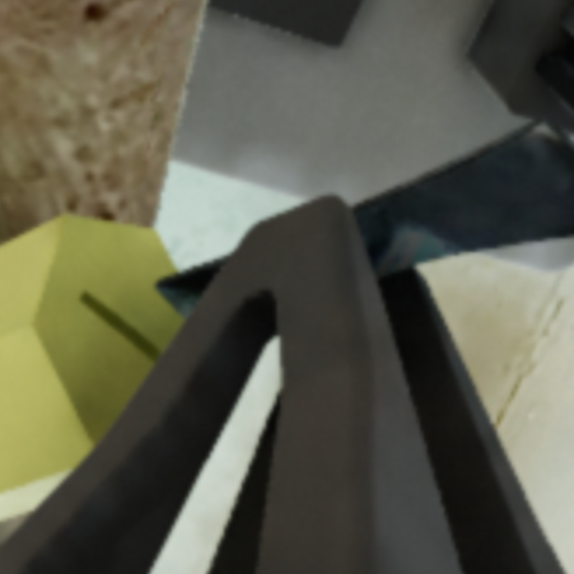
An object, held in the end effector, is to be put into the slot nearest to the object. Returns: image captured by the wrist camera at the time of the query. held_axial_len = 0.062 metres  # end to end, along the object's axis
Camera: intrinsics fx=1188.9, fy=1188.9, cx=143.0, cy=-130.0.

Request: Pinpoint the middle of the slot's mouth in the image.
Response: (129, 333)
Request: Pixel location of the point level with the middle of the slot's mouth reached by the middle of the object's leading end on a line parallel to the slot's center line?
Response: (166, 333)
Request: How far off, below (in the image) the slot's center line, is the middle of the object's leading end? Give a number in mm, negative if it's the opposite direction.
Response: +2
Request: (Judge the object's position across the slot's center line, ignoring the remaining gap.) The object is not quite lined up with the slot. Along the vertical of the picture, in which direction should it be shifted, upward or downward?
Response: Upward
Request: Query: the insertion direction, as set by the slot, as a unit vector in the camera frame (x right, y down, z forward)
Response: [-0.71, 0.49, 0.51]
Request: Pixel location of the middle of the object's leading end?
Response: (193, 322)
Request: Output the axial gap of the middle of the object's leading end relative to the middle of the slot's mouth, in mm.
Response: 5
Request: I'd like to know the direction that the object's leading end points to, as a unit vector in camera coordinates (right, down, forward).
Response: [-0.70, 0.48, 0.52]
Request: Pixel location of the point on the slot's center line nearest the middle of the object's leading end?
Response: (156, 322)
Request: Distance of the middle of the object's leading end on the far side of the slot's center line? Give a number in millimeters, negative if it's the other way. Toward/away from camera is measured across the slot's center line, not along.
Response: +7
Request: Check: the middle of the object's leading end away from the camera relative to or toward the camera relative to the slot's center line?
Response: away
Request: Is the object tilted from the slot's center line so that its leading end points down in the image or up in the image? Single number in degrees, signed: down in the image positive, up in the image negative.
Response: 0
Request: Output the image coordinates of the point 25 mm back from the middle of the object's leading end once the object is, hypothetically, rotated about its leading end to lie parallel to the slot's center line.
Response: (335, 265)
